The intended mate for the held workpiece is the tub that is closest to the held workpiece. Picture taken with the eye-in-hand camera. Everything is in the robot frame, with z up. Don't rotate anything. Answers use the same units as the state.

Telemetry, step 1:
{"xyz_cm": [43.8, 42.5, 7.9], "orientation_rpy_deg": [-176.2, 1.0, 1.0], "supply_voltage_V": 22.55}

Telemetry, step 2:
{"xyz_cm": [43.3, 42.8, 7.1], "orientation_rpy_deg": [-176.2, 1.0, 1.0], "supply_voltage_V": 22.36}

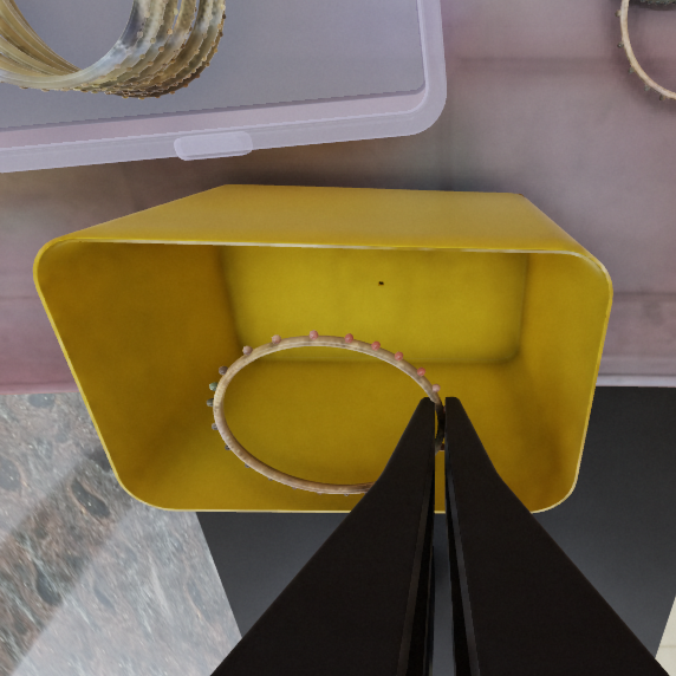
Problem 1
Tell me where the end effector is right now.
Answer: [43.3, 42.8, 7.1]

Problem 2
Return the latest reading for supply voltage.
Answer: 22.36 V

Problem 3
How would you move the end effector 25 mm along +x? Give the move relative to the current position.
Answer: [2.5, 0.0, 0.0]
